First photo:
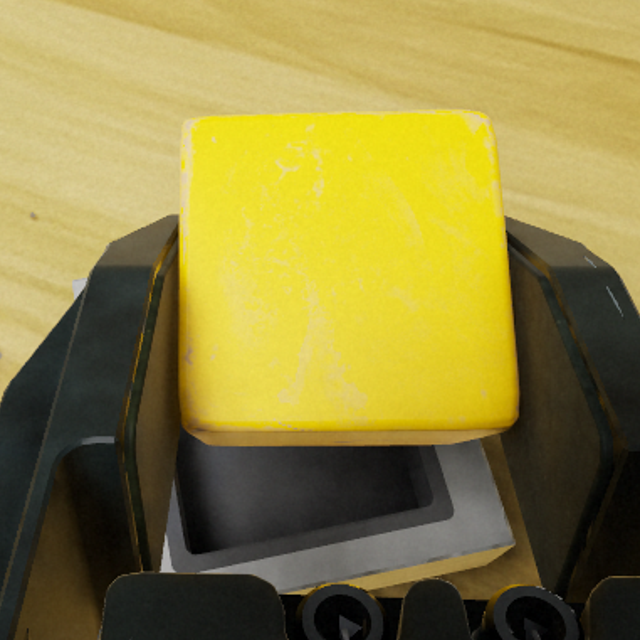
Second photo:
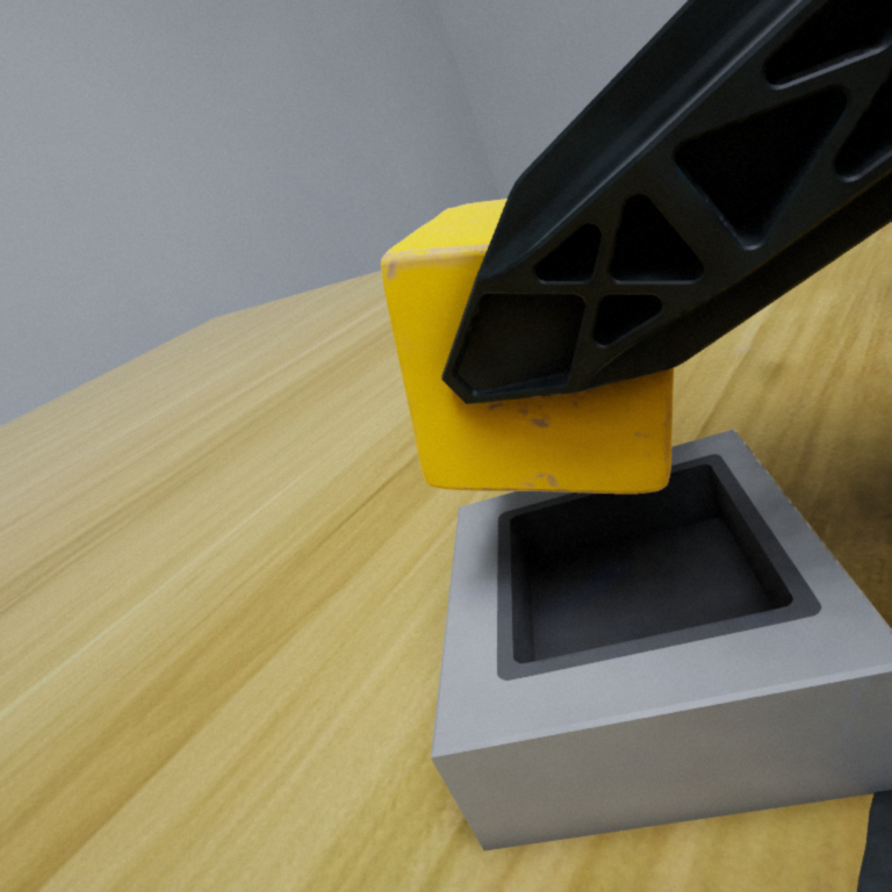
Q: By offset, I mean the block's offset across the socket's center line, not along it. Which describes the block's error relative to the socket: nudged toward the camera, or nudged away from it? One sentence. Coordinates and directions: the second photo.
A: It's nudged away from the camera.

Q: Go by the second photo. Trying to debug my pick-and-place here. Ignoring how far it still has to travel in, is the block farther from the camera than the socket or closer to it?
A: Farther

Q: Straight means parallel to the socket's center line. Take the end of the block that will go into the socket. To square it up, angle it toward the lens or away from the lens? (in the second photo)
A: Toward the lens

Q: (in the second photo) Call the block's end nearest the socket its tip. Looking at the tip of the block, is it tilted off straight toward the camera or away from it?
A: Away

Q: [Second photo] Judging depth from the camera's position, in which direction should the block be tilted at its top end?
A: Away from the camera's position

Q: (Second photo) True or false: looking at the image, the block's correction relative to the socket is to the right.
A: True

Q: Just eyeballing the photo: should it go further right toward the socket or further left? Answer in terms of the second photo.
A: It should go further right.

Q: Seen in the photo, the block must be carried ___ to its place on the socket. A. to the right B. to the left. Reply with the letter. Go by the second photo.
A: A

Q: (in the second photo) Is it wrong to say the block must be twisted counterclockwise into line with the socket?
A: No

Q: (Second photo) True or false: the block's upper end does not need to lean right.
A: true

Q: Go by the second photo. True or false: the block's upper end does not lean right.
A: false
